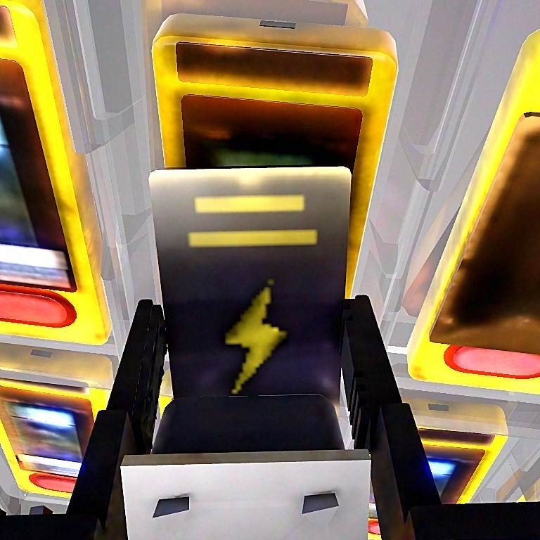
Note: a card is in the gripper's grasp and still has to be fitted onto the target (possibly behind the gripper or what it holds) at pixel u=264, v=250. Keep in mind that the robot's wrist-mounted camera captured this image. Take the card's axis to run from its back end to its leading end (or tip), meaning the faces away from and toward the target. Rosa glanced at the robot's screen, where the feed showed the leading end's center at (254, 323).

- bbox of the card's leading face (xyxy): [149, 163, 350, 447]
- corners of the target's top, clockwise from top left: (148, 33), (402, 53), (334, 379), (185, 364)
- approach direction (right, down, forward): [0.09, -0.71, 0.70]
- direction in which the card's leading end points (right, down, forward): [-0.02, -0.45, 0.89]
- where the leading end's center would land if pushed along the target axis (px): (265, 251)
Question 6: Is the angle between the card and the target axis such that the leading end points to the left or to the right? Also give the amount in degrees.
left, 4°
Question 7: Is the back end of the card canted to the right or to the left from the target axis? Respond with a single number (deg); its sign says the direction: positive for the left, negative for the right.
-4
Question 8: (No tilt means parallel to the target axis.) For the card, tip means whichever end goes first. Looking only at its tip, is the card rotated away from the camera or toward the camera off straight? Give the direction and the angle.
Away from the camera, 19°
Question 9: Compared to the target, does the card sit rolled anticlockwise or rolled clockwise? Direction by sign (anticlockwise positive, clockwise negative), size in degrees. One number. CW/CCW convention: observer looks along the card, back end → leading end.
+4
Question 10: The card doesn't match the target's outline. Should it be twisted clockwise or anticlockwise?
clockwise
